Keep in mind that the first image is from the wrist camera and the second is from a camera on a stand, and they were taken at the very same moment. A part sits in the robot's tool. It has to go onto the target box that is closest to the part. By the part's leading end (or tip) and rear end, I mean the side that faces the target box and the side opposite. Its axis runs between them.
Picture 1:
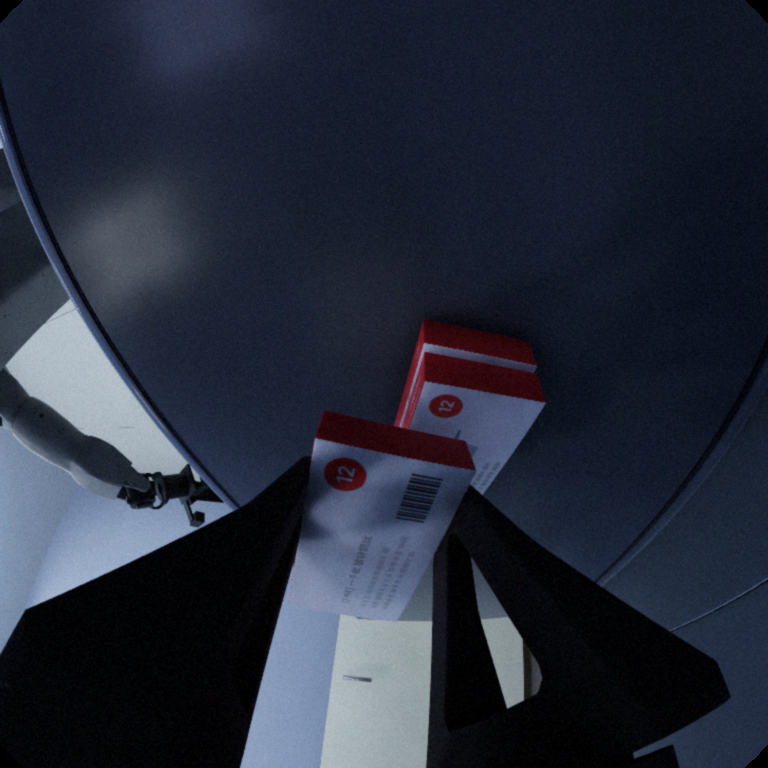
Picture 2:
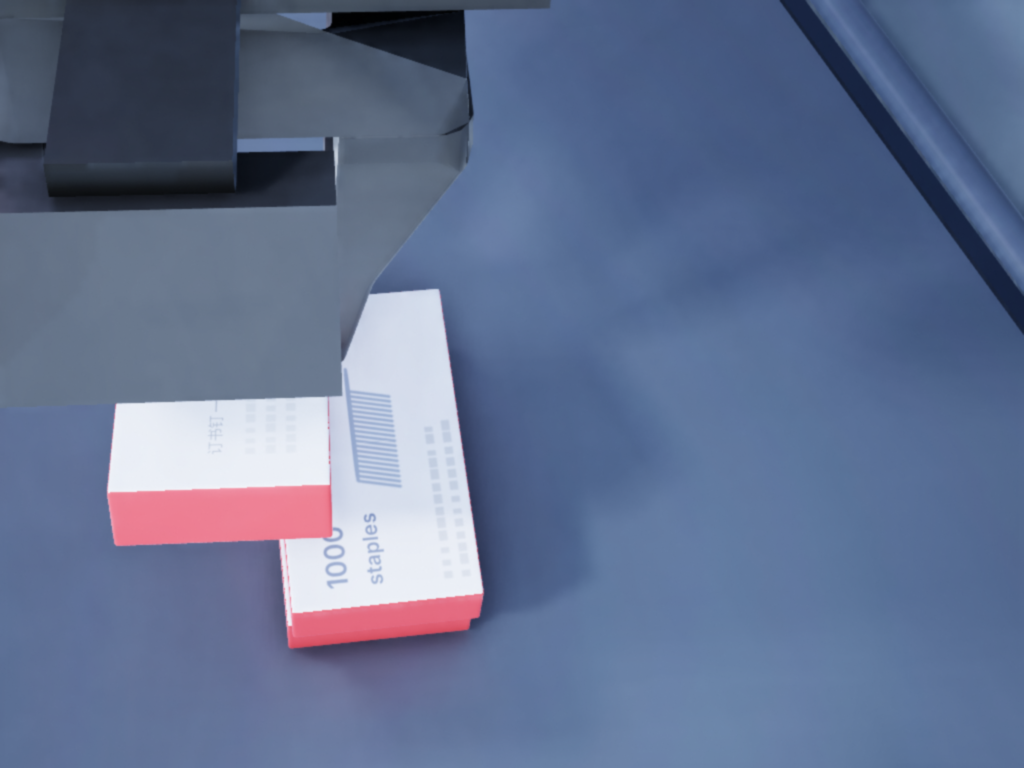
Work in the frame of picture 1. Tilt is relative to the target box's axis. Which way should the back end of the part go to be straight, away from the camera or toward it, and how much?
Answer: Away from the camera, 20 degrees.
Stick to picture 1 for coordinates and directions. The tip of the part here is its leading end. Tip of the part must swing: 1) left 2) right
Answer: 2
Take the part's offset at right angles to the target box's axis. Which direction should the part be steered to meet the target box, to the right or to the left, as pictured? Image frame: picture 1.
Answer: It should be steered to the right.
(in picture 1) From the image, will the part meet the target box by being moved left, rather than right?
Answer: No
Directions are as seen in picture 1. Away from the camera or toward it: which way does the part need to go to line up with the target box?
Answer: away
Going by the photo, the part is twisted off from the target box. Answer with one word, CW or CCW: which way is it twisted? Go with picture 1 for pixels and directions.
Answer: CW
